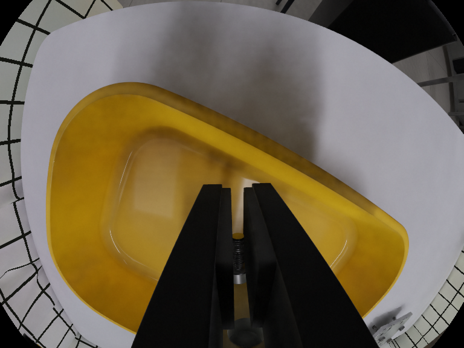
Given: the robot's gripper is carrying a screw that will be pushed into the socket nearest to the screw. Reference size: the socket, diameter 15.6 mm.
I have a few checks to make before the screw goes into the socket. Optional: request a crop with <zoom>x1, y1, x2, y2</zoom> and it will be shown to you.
<zoom>140, 178, 310, 348</zoom>
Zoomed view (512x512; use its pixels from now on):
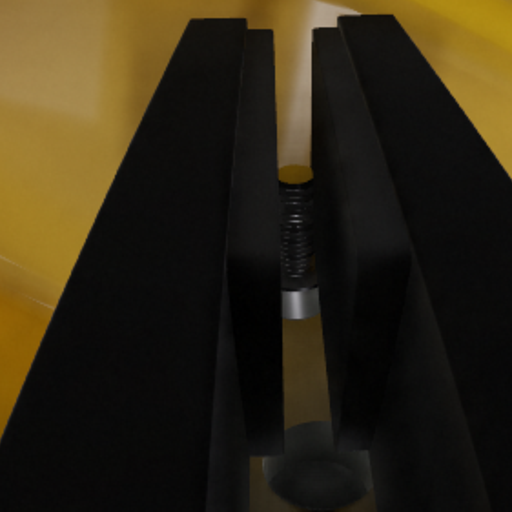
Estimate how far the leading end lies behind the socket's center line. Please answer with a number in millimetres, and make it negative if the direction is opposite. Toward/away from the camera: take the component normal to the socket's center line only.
16.9
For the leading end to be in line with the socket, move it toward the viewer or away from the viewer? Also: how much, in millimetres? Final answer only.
toward, 16.9 mm
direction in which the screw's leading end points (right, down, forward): [0.02, 0.98, 0.18]
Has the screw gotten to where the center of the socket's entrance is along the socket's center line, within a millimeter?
no
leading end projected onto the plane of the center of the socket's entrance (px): [292, 374]
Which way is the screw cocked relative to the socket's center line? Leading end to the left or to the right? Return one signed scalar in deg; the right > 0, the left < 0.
1
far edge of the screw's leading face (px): [297, 277]
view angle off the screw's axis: 47°
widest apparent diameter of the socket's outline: 116 px
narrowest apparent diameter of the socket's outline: 89 px
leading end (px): [295, 298]
